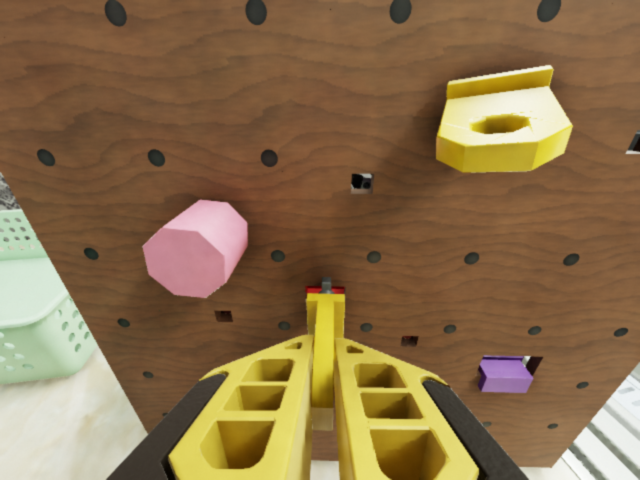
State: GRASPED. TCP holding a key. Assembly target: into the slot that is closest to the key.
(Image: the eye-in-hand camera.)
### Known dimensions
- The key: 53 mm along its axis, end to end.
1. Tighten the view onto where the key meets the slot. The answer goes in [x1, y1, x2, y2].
[230, 250, 410, 430]
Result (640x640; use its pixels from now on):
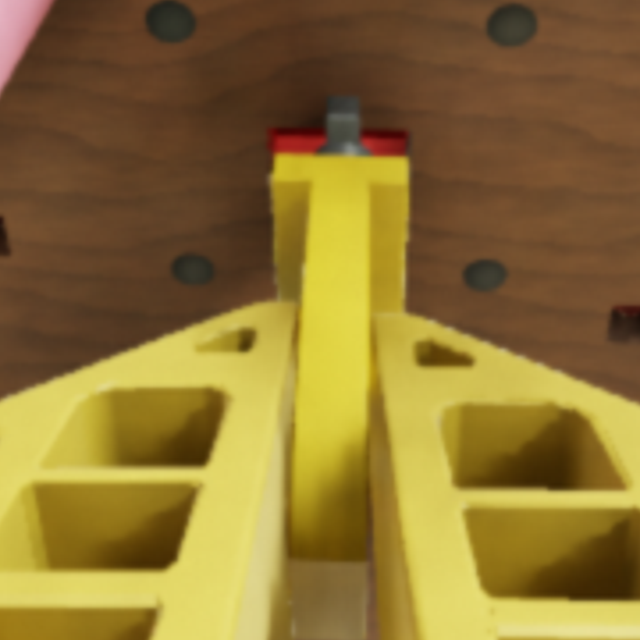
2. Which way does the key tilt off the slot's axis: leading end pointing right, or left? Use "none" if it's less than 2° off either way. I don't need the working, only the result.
none
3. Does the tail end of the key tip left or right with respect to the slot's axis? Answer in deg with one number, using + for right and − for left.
-1.0
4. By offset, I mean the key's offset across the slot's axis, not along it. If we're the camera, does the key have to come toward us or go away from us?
away from us
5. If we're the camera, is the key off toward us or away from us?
toward us
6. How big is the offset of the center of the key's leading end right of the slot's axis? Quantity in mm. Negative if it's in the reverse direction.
0.5
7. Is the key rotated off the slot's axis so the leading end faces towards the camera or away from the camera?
towards
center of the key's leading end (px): (343, 145)
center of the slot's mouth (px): (339, 157)
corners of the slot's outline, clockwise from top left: (267, 128), (412, 130), (409, 185), (269, 183)
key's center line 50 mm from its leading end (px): (329, 565)
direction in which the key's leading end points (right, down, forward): [0.04, -0.51, 0.86]
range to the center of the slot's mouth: 12.5 cm
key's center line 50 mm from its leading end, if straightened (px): (340, 550)
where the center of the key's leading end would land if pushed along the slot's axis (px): (344, 140)
